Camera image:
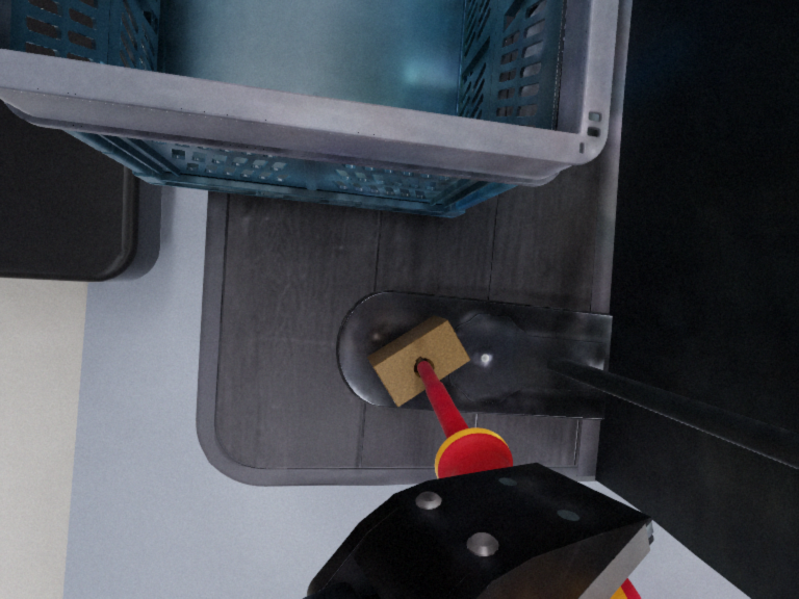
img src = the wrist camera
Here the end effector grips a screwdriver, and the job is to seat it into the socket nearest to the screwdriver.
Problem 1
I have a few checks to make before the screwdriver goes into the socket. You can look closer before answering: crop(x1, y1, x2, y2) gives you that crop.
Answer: crop(370, 290, 480, 400)
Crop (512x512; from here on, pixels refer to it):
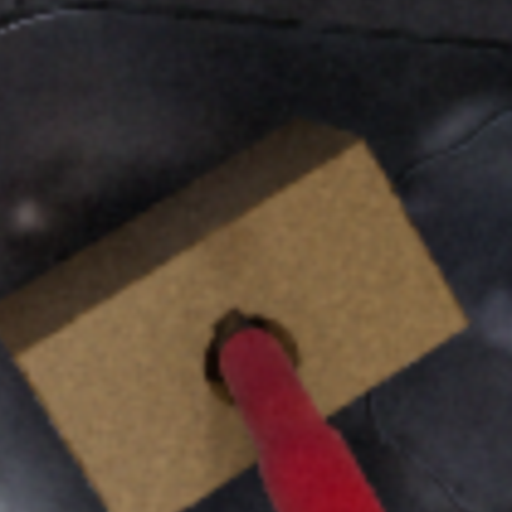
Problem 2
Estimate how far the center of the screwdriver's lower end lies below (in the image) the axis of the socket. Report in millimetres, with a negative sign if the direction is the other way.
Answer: -7.5
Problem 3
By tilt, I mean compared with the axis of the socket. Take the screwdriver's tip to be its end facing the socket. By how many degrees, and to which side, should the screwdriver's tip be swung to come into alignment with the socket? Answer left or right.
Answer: 4 degrees, left
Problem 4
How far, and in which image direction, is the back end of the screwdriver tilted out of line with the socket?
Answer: 4° to the left
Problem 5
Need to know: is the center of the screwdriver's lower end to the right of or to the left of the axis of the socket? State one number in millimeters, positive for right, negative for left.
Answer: -4.7
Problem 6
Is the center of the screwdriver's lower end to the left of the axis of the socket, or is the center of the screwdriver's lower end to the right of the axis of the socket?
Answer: Left
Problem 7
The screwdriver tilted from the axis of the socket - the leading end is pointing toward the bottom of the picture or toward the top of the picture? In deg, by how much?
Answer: Up, 8 degrees
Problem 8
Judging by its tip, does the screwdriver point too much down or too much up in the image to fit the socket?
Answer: up
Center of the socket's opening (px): x=252, y=363
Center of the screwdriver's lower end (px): x=228, y=316
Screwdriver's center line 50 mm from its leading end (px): x=308, y=476
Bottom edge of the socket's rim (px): x=252, y=412
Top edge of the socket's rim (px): x=252, y=314
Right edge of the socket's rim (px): x=300, y=361
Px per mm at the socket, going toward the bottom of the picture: 7.7
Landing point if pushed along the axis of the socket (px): x=216, y=307
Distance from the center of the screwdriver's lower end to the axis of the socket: 8.8 mm
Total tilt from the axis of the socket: 9 degrees
